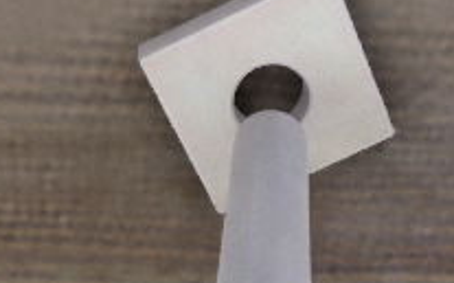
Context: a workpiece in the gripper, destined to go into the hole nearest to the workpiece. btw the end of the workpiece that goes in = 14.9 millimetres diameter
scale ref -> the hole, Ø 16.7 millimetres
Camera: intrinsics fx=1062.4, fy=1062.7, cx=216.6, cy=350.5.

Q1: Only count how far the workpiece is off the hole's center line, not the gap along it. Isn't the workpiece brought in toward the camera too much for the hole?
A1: Yes
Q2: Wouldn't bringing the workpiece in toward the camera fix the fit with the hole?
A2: No
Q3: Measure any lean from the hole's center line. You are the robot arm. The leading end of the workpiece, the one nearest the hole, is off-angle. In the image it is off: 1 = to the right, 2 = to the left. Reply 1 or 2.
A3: 1
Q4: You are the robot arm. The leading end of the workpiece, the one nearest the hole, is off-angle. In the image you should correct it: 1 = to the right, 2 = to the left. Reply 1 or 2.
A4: 2
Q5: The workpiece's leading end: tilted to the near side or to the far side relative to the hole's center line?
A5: far side
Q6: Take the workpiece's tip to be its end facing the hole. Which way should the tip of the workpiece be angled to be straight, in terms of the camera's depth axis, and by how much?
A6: Toward the camera, 4°
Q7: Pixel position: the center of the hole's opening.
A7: [271, 102]
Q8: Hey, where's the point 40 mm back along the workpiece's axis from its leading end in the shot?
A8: [262, 242]
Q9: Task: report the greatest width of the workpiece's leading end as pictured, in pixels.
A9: 74 px
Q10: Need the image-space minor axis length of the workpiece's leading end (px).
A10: 68 px
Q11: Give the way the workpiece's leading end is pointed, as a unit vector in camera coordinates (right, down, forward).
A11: [0.07, -0.57, 0.82]
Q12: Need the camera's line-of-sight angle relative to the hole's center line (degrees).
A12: 24°
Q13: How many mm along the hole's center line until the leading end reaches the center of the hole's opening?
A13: 29.0 mm
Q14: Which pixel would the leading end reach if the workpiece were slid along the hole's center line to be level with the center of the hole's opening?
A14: [253, 88]
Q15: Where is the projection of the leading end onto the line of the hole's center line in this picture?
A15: [290, 158]
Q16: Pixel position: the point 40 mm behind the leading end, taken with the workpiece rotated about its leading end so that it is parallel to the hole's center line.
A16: [301, 245]
